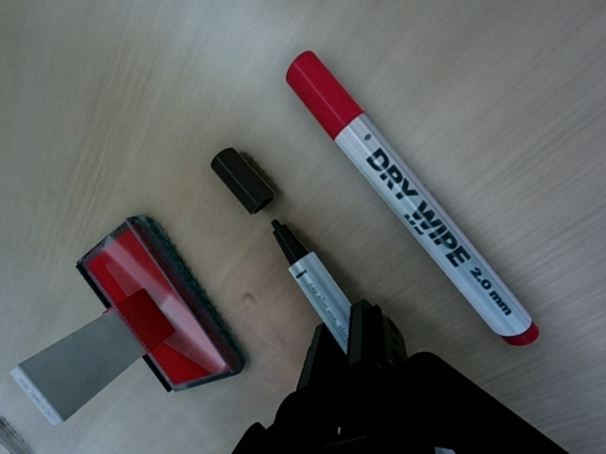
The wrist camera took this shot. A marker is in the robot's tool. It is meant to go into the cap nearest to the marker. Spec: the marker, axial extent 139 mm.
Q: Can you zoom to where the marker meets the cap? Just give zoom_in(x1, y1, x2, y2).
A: zoom_in(220, 150, 330, 260)
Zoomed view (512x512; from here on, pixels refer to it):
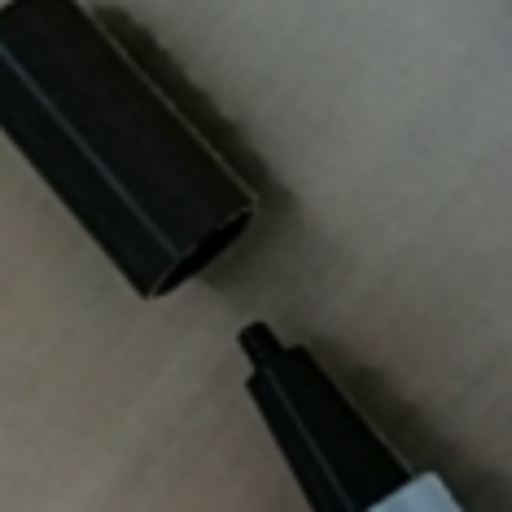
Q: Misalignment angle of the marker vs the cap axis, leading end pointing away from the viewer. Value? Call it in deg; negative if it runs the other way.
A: 11
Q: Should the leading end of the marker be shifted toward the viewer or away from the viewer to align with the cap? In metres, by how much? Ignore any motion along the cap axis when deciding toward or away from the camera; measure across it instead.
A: Hard to tell from this view: somewhere between 0.0070 m toward and 0.0070 m away. A closer look or another angle would help.
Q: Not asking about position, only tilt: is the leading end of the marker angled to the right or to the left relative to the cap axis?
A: right
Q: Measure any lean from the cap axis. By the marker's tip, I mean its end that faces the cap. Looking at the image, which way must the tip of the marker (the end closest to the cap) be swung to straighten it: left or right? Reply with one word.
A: left
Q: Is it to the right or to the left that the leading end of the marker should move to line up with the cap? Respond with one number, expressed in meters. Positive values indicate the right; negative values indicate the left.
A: 0.0017
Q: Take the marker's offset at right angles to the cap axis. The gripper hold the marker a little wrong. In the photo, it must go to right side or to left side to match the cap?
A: Right side
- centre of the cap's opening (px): (204, 253)
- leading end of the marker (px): (249, 329)
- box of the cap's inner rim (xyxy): [153, 209, 252, 296]
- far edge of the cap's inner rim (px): (209, 260)
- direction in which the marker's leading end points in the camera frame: [-0.57, -0.80, 0.18]
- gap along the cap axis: 0.0093 m
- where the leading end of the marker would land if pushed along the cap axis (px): (194, 266)
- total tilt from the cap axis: 13°
